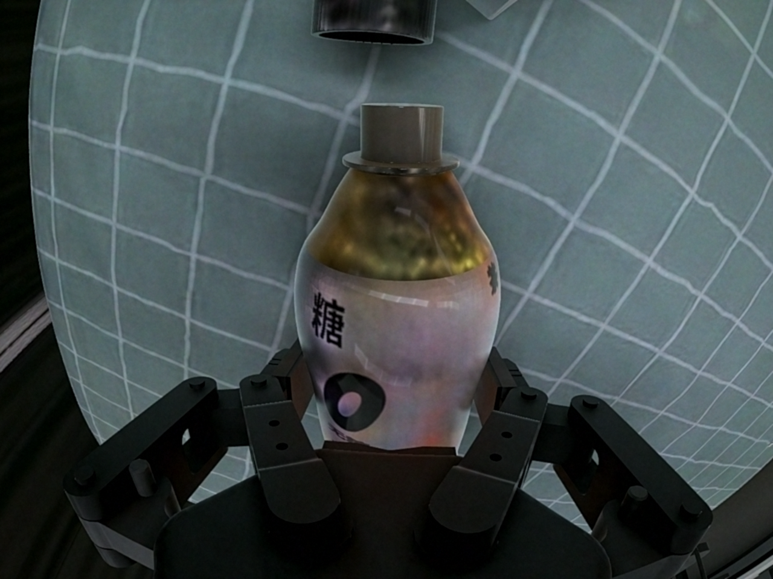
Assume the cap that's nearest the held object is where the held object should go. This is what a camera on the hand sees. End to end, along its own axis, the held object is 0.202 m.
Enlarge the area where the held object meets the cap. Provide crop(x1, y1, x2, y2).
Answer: crop(230, 10, 590, 370)
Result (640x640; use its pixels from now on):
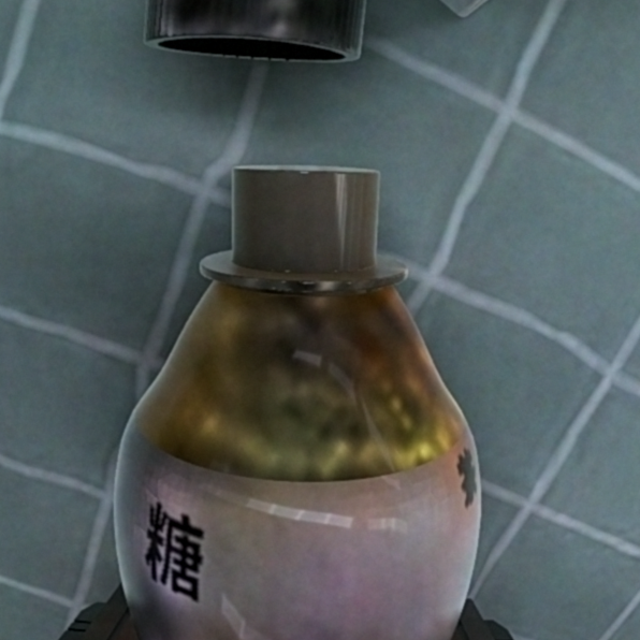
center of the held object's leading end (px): (306, 167)
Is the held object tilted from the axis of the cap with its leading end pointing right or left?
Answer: left
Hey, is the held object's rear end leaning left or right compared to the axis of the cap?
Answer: right
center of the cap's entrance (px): (251, 48)
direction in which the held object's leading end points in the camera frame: [0.01, -0.87, -0.50]
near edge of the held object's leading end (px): (309, 170)
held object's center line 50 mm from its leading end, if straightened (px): (278, 459)
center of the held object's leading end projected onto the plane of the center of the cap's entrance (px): (316, 53)
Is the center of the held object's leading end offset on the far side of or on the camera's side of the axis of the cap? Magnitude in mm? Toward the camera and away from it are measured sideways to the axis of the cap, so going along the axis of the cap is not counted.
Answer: camera's side, 1.3 mm
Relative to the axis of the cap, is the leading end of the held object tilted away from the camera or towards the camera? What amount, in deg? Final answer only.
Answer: away, 2°
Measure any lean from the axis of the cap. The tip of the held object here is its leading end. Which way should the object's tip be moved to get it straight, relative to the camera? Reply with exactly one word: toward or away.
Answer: toward
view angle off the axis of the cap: 84°
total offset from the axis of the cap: 9.6 mm
